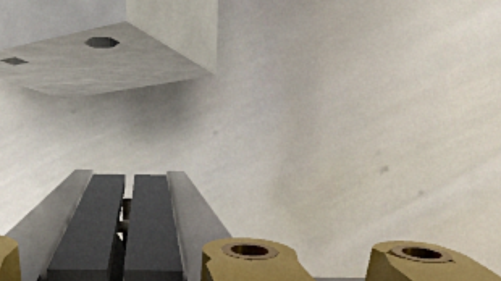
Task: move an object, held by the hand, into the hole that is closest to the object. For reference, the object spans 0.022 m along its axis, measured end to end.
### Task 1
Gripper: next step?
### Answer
Swing the object's back end 2.4° away from the viewer, pivoting on its leading end. Shift the object 5.4 mm to the left and 2.2 mm away from the viewer. Then slide it straight in.
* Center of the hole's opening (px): (101, 42)
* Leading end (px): (128, 198)
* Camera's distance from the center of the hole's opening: 14.4 cm
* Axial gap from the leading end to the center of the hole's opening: 34.7 mm
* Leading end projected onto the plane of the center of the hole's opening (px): (125, 39)
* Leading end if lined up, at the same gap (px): (106, 199)
